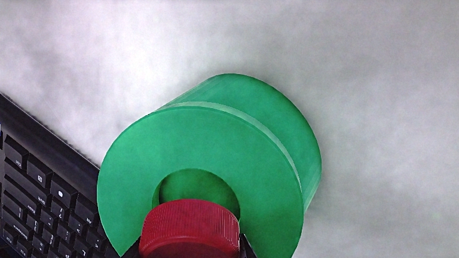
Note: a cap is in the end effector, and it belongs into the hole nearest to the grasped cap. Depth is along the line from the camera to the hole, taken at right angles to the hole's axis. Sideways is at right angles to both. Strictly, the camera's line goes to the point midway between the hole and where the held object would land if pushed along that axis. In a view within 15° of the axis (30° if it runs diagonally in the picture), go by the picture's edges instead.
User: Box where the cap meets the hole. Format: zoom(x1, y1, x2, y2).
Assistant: zoom(90, 58, 290, 258)
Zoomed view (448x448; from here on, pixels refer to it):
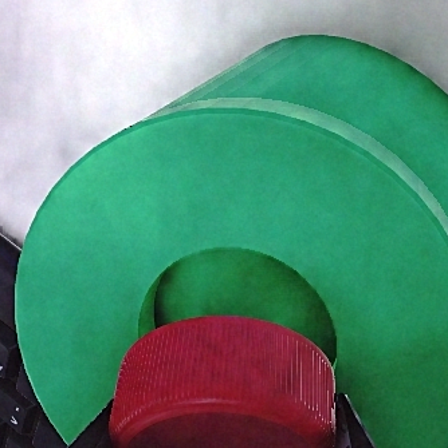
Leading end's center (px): [227, 382]
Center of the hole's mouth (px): [235, 342]
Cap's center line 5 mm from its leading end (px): [225, 413]
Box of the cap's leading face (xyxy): [119, 315, 334, 438]
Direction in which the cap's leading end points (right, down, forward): [-0.01, -0.64, 0.77]
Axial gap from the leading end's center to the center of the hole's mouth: 14 mm
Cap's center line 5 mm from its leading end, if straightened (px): [218, 401]
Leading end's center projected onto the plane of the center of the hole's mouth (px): [250, 335]
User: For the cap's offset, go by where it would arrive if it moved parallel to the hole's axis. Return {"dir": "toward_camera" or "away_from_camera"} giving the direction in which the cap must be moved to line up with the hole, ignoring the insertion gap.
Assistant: {"dir": "away_from_camera"}
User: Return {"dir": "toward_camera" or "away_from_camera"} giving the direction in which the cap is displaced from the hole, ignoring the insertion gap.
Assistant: {"dir": "toward_camera"}
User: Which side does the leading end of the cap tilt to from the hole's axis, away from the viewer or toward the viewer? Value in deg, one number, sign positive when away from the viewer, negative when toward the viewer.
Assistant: -20
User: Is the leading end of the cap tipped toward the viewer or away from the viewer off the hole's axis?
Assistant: Toward
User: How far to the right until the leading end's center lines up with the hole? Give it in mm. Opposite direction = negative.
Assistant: -2
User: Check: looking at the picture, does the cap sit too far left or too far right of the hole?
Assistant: Too far right
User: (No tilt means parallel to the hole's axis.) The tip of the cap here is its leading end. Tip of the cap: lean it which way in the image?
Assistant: Right
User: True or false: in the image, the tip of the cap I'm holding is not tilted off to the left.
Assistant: False
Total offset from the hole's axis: 3 mm
